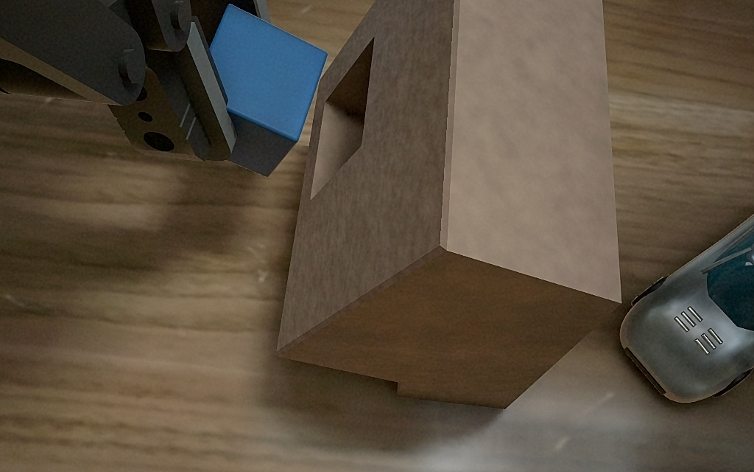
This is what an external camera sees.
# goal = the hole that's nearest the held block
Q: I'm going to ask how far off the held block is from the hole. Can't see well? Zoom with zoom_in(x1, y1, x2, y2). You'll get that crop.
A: zoom_in(90, 0, 410, 320)
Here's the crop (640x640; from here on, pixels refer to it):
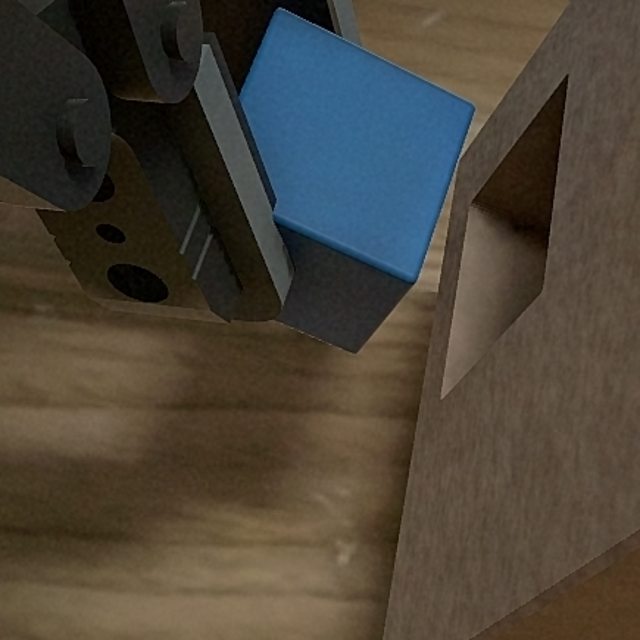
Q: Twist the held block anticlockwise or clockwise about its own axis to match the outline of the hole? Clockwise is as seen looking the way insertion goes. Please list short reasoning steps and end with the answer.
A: Across its leading end, its midline runs from (384, 323) to (443, 152)
Matched to the hole, that would run from (388, 318) to (440, 157)
So it's rolled about 6° clockwise
So: Anticlockwise
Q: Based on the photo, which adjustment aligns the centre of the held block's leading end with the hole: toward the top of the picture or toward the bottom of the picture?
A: Up
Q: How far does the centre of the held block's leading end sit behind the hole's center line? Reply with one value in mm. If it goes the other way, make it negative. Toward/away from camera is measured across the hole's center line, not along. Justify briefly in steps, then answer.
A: Leading end at (415, 235), hole at (502, 242)
Gap along the axis ≈ 7.4 mm
Pushed straight in, it lands at (470, 254)
Its miss has a component of 26.5 px away from the viewer
Scale that way ≈ 2.19 px/mm
Offset = 26.5 / 2.19 = 12.1 mm
So: 12.1
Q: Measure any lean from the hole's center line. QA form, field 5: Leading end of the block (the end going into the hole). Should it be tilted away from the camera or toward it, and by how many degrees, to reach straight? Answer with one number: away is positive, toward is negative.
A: 5°
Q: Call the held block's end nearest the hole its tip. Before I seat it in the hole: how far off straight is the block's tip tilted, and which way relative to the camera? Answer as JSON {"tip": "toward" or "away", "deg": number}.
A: {"tip": "toward", "deg": 5}
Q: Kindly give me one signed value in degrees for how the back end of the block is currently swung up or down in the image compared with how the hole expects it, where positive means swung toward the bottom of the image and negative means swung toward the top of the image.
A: -5°
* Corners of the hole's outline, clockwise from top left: (569, 70), (542, 291), (439, 401), (469, 203)
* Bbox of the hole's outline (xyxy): [439, 70, 569, 401]
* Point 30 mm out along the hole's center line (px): (251, 152)
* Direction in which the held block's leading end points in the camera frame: [0.88, 0.37, 0.30]
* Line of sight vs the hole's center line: 74°
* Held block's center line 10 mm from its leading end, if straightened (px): (337, 207)
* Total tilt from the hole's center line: 7°
